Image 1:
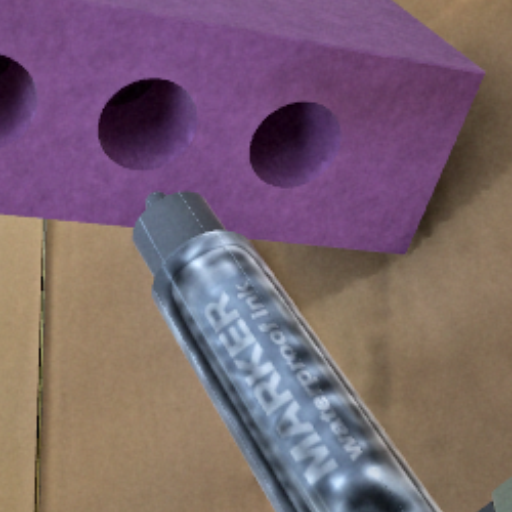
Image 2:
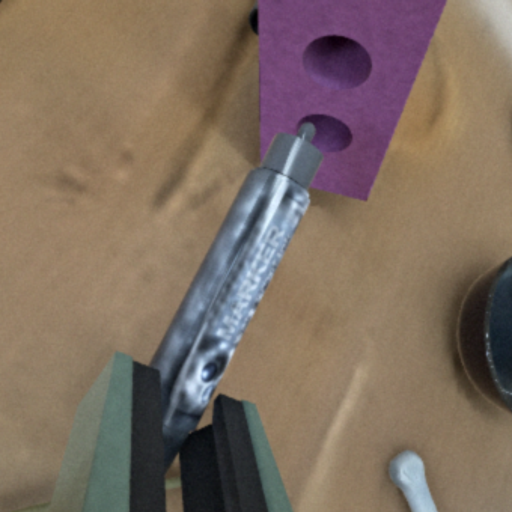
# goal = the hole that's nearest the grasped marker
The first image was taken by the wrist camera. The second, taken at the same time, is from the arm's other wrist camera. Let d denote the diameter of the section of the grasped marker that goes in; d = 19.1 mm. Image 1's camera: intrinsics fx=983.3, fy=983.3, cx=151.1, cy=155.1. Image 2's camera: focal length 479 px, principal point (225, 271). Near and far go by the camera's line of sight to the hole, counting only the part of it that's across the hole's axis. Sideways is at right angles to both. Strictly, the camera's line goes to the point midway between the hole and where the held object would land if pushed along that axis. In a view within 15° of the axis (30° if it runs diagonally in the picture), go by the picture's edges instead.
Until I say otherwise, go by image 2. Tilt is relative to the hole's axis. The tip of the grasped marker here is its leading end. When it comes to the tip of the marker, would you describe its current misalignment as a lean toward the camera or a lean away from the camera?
Toward
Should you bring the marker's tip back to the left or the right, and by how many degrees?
The left, 8.4°
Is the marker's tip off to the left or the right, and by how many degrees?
The right, 8.4°
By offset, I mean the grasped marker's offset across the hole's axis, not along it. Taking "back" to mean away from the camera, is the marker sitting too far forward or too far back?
too far forward
